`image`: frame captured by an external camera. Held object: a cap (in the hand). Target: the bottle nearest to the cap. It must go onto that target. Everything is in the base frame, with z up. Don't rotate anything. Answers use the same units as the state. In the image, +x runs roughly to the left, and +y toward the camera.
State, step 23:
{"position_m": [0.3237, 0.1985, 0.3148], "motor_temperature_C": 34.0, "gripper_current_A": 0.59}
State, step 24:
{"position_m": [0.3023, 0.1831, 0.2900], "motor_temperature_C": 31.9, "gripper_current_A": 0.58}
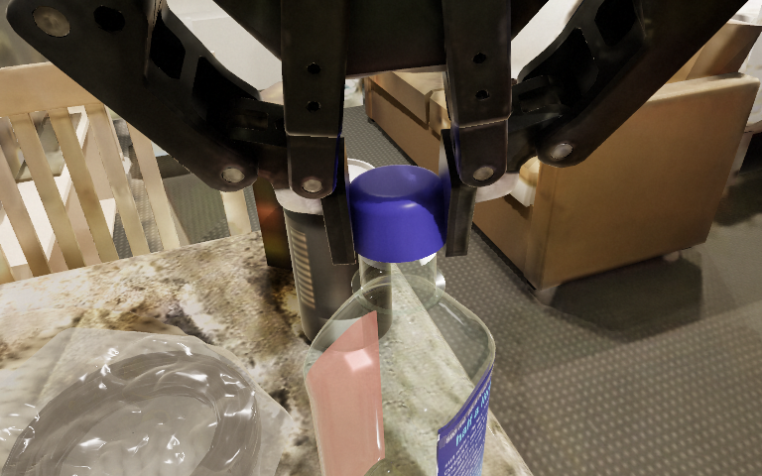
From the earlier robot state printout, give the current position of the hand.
[0.3023, 0.1831, 0.2900]
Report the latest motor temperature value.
31.9 C
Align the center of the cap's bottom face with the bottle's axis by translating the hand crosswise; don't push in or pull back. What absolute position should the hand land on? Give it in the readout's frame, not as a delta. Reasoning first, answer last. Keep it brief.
Now at [0.3023, 0.1831, 0.2900]
Move by [0.0005, 0.0005, 0.0000]
x: 0.3023 + 0.0005 = 0.3028
y: 0.1831 + 0.0005 = 0.1836
z: 0.2900 + 0.0000 = 0.2900
Answer: [0.3028, 0.1836, 0.2900]
